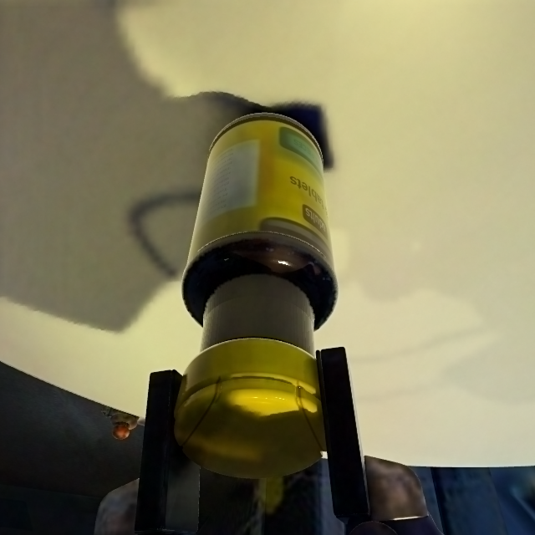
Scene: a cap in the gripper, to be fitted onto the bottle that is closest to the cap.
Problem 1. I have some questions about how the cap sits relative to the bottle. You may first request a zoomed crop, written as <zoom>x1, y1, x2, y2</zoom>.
<zoom>150, 290, 360, 500</zoom>
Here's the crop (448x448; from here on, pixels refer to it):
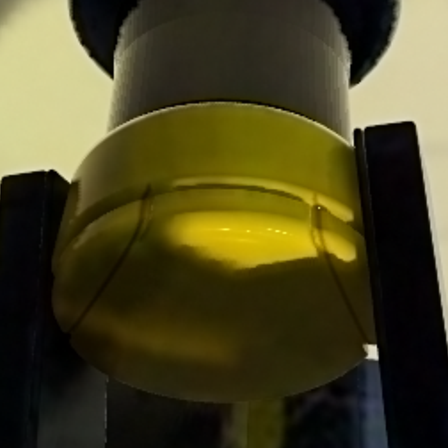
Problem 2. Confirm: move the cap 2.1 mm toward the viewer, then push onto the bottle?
No. Tilt the cap's tail end 7° away from the viewer, pivoting on its leading end. Then make that move, and guide it straight on.
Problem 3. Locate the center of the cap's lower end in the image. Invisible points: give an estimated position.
(225, 209)
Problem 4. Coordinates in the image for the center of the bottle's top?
(227, 175)
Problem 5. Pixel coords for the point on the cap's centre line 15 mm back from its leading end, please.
(221, 315)
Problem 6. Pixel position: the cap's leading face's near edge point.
(230, 102)
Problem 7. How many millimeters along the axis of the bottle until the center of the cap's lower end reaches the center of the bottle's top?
3.7 mm
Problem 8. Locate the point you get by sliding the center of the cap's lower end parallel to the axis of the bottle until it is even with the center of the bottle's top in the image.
(226, 183)
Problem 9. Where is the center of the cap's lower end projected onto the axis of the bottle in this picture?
(226, 200)
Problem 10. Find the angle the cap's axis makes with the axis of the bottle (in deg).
7°
